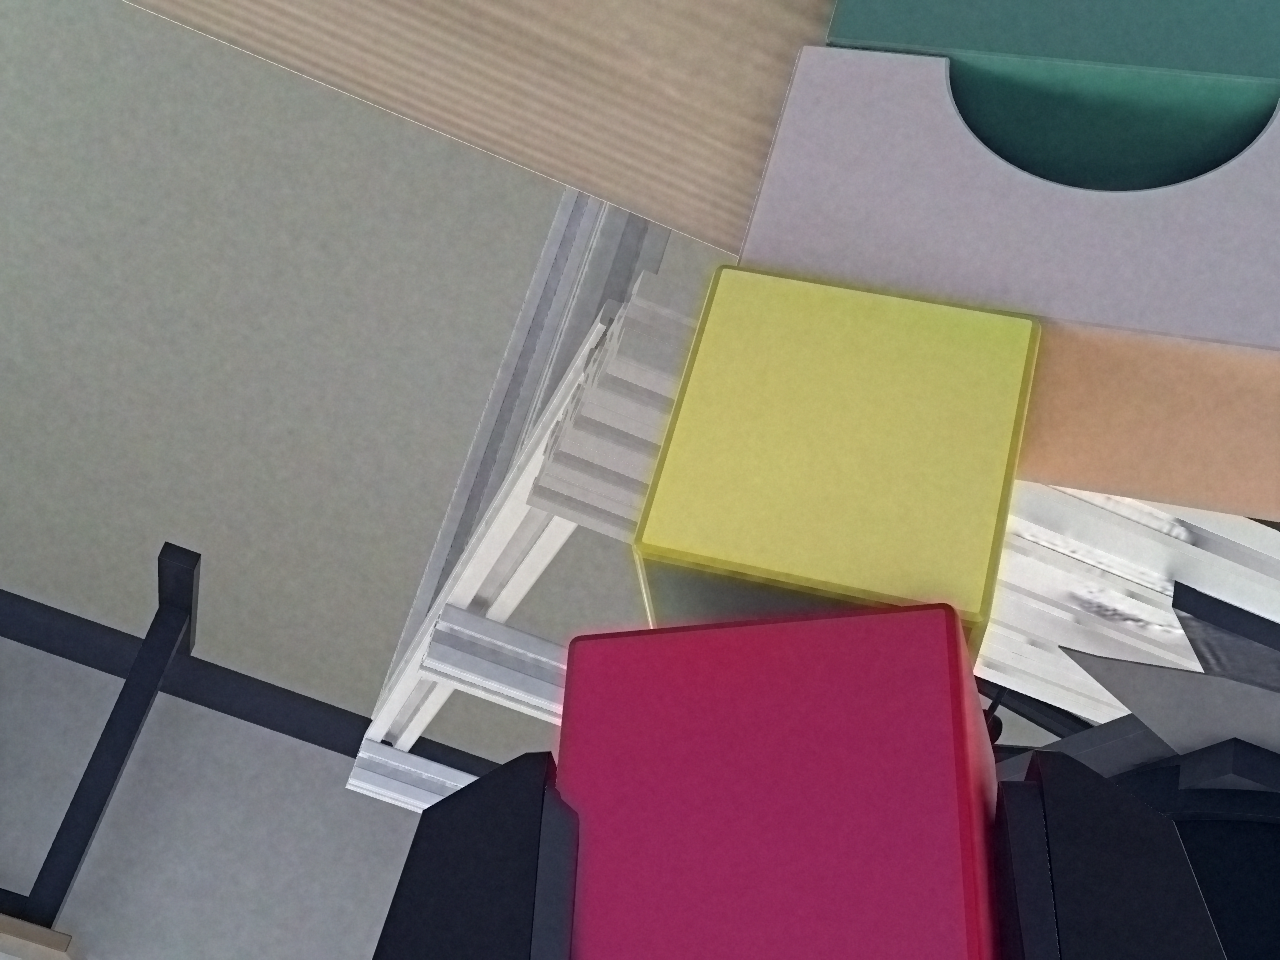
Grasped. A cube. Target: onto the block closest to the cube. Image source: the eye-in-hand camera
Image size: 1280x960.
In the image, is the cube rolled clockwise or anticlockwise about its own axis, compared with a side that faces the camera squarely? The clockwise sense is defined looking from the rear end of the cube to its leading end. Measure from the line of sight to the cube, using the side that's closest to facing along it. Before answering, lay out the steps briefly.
Across its leading end, its midline runs from (619, 707) to (977, 680)
Square to the camera, that would run from (611, 691) to (977, 696)
So it's rolled about 12° anticlockwise
=> anticlockwise
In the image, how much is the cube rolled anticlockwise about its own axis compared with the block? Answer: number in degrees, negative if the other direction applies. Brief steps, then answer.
Across its leading end, its midline runs from (619, 707) to (977, 680)
Matched to the block, that would run from (611, 690) to (977, 697)
So it's rolled about 13° anticlockwise
=> 13
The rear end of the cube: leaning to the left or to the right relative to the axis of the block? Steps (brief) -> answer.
Leading end at (792, 694)
20 mm back along its center line: (792, 933)
If it were straight, that would be at (736, 931)
The difference has a component of 54.6 px to the right
At about 13.11 px/mm, that's 54.6 / 13.11 = 4.2 mm
Its rear end leans asin(4.2 / 20) = 12° that way, so its leading end points to the left
=> right
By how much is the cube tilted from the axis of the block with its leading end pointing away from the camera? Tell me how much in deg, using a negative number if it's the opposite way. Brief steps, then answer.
If it were straight, the cube would be seen about 71° from end-on
It's seen about 65° from end-on
Its rear end leans 71 - 65 = 6° nearer to the camera, so its leading end points further from the camera
=> 6
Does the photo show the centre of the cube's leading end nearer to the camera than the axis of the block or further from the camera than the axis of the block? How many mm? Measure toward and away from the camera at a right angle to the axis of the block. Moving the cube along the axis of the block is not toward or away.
4.9 mm nearer
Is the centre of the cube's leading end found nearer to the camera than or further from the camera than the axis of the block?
nearer
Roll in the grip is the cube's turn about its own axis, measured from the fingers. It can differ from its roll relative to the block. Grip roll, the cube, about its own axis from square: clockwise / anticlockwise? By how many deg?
12° anticlockwise
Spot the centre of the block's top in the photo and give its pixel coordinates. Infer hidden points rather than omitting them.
(802, 654)
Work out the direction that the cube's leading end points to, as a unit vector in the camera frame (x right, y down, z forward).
[0.06, -0.83, 0.55]
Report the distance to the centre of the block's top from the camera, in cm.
13.2 cm
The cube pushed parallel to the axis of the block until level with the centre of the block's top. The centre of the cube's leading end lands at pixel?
(806, 634)
